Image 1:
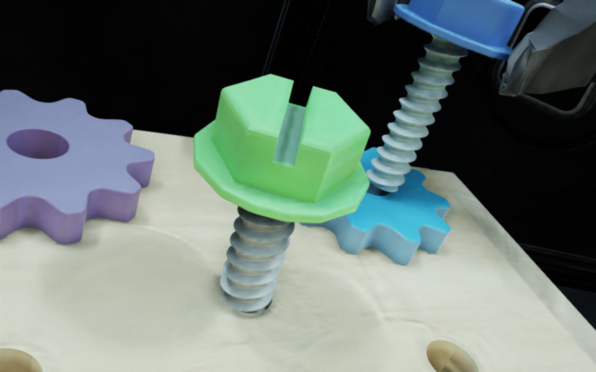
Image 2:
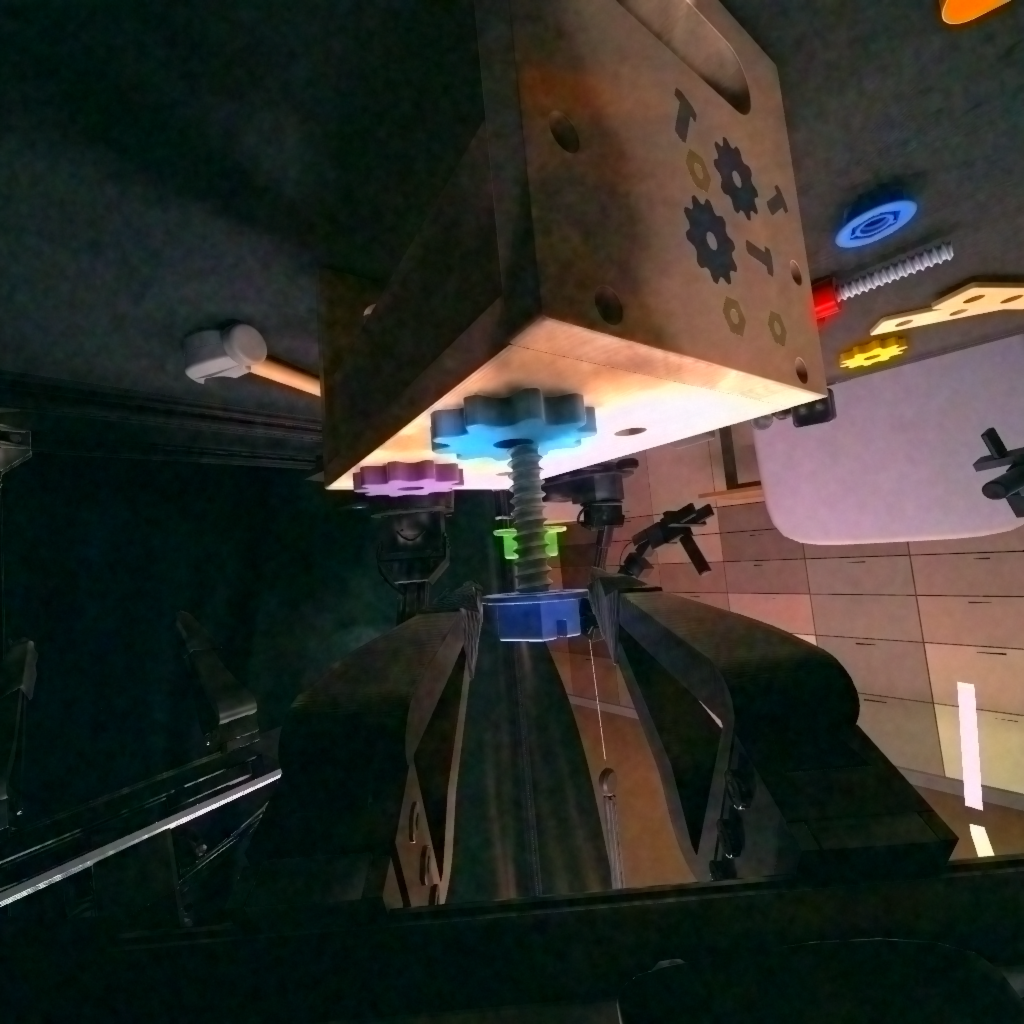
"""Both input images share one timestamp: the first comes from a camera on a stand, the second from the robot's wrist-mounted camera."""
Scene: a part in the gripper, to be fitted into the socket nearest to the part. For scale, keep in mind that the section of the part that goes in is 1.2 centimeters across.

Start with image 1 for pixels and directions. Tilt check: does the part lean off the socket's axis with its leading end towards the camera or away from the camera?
towards
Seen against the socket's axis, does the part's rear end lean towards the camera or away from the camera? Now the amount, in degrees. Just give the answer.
away, 4°
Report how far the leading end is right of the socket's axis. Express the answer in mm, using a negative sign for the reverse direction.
3
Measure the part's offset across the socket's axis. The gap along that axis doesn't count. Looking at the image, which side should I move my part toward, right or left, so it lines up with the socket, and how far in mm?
Left, 3 mm
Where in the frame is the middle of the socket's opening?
x=370, y=182
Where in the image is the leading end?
x=380, y=183
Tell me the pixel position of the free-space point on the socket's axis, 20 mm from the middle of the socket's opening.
x=396, y=125
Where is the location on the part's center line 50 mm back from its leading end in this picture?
x=456, y=22
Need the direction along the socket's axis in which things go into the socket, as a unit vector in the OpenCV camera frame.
[-0.31, 0.81, 0.49]
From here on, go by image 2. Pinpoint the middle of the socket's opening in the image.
x=513, y=443
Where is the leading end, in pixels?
x=522, y=447
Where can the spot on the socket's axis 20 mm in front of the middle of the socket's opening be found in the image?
x=518, y=504
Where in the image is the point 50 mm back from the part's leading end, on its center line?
x=534, y=603
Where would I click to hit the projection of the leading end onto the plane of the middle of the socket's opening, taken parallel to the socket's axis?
x=522, y=443
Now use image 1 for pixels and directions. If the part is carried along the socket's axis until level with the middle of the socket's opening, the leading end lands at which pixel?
x=378, y=187
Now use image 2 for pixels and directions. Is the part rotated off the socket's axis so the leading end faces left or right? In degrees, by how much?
right, 1°
